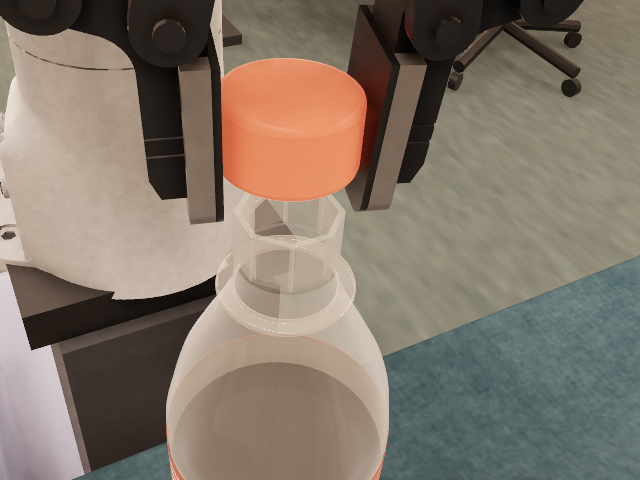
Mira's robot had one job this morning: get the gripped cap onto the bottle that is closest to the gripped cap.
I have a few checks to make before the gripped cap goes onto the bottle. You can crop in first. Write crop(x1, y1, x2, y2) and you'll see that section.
crop(150, 20, 430, 300)
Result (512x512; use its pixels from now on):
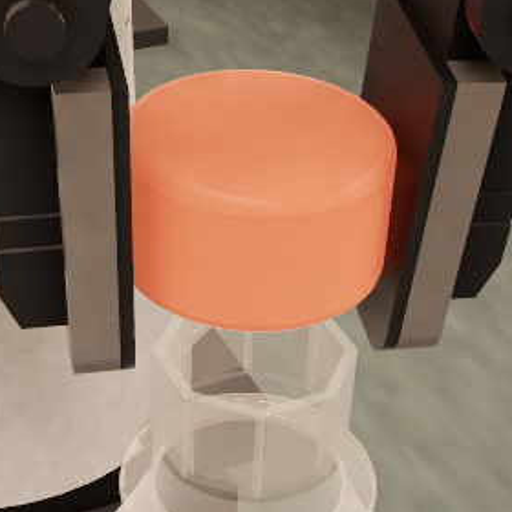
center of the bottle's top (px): (256, 349)
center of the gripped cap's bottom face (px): (251, 260)
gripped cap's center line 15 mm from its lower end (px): (257, 140)
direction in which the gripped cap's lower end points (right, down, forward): [-0.07, 0.77, 0.64]
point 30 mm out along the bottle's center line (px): (270, 121)
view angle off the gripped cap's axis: 57°
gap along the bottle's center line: 11.7 mm
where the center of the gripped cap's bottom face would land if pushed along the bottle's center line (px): (247, 341)
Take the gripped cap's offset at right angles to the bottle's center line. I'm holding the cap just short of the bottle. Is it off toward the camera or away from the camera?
It's off away from the camera.
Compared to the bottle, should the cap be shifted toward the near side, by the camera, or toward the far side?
Toward the near side, 1.3 mm.
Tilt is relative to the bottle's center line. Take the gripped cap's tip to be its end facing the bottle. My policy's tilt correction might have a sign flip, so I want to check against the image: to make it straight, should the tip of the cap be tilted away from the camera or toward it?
The tip should be tilted away from the camera.
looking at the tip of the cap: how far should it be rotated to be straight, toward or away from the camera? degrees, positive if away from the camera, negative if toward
+2°
